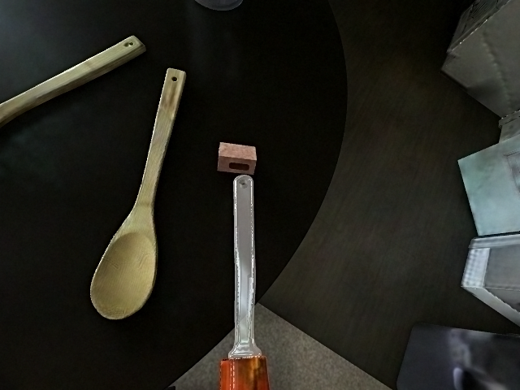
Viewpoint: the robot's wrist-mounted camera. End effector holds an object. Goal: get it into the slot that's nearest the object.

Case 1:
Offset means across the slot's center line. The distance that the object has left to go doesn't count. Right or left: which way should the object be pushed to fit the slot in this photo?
It should be pushed to the left.
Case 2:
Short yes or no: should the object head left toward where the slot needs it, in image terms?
Yes
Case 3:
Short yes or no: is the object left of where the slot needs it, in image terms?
No
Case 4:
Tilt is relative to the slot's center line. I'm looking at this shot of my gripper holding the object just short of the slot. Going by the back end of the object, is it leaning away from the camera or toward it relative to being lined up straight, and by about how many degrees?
Away from the camera, 8.5°
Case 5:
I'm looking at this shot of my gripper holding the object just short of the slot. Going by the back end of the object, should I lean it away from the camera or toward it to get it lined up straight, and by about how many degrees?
Toward the camera, 8.5°
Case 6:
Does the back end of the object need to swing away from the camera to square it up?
No
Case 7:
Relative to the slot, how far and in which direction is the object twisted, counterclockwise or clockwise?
It's twisted 16.6° counterclockwise.
